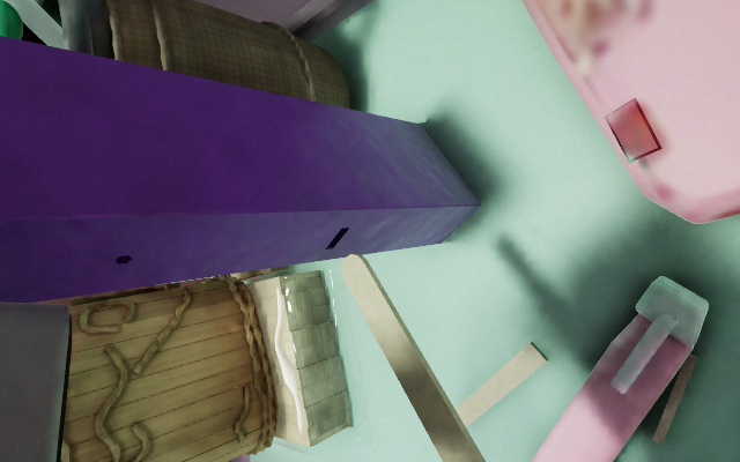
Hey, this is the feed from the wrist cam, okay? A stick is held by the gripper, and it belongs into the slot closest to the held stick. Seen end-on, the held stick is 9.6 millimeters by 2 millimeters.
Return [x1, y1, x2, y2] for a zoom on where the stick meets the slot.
[290, 200, 470, 380]
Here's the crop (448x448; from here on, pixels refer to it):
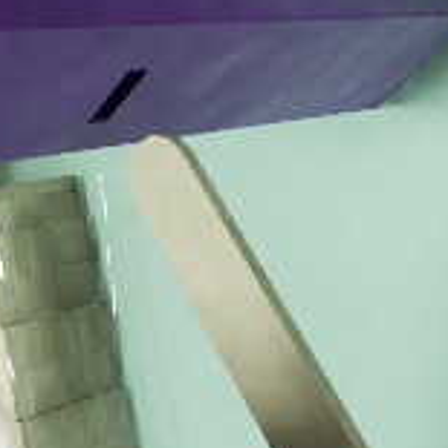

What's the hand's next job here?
Roll the stick 5.4° anticlockwise, as seen from its back end. Shift the stick 5.0 mm away from the viewer. Then slide it straight in.
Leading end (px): x=144, y=142
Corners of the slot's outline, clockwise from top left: x=128, y=70, x=149, y=69, x=107, y=121, x=87, y=123
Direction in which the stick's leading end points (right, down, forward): [-0.48, -0.78, 0.40]
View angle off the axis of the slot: 64.9°
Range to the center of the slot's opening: 12.5 cm
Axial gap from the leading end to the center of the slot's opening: 9.2 mm
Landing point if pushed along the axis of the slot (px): x=110, y=81
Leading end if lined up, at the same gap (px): x=150, y=156
